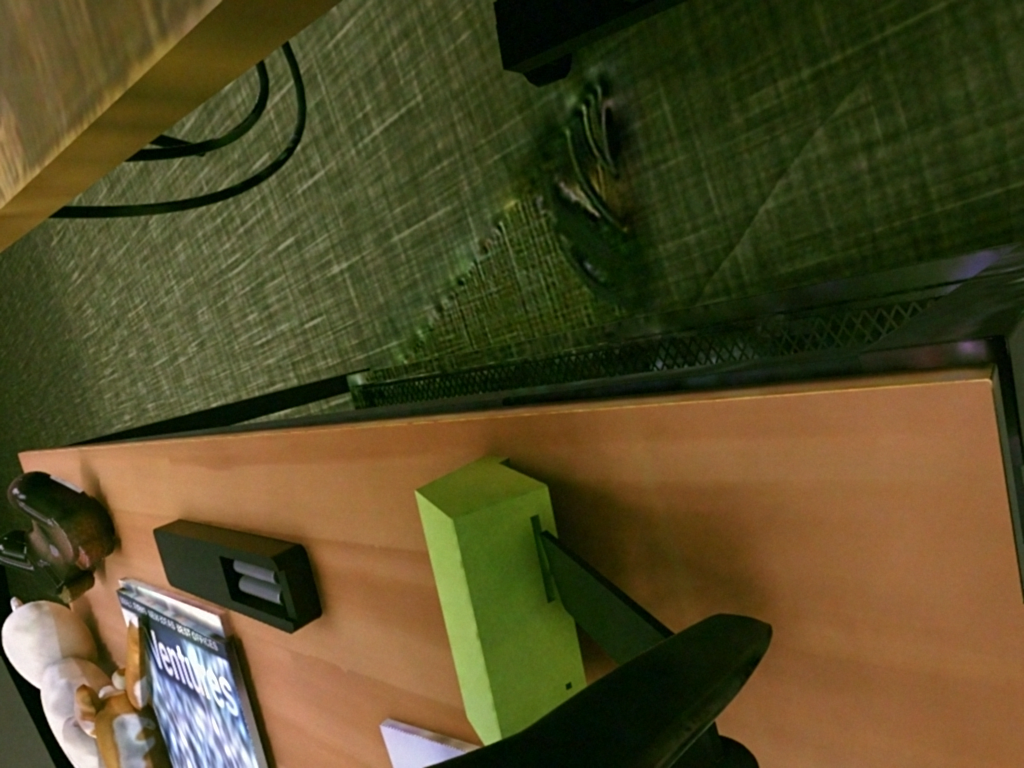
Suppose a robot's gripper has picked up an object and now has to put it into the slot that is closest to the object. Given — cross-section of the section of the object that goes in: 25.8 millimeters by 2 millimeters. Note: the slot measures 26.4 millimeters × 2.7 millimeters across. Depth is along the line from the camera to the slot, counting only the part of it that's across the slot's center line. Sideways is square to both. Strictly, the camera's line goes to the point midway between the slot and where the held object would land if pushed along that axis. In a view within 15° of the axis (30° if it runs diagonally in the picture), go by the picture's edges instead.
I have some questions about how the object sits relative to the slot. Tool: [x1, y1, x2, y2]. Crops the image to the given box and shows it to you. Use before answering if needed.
[450, 450, 700, 700]
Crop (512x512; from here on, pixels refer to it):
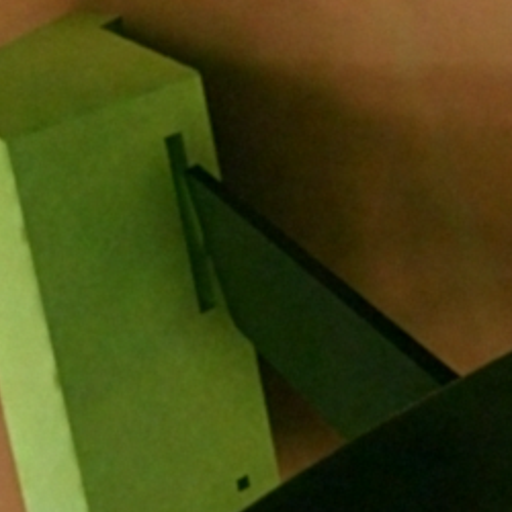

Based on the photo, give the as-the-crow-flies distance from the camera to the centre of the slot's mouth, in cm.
18.5 cm

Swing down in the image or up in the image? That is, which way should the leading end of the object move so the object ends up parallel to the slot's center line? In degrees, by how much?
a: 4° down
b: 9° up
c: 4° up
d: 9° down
a

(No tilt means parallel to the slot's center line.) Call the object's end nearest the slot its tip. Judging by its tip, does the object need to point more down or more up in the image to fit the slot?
down

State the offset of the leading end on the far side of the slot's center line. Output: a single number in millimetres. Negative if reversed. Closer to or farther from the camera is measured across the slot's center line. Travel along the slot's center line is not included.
+3

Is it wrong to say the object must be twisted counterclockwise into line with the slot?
Yes

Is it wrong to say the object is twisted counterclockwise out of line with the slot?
No

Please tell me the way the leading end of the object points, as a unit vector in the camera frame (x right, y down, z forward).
[-0.36, -0.11, 0.93]

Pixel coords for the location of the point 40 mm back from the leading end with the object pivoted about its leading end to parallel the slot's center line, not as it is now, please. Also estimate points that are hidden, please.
(384, 363)

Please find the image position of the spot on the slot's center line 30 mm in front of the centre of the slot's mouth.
(306, 304)

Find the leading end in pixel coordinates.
(212, 243)

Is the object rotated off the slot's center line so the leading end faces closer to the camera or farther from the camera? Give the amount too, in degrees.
0°

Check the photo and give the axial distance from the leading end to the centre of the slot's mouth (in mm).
2 mm

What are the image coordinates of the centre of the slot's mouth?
(190, 223)

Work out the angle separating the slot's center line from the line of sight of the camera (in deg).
33°

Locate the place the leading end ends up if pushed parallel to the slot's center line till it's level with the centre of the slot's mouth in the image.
(205, 238)

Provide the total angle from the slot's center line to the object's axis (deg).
4°
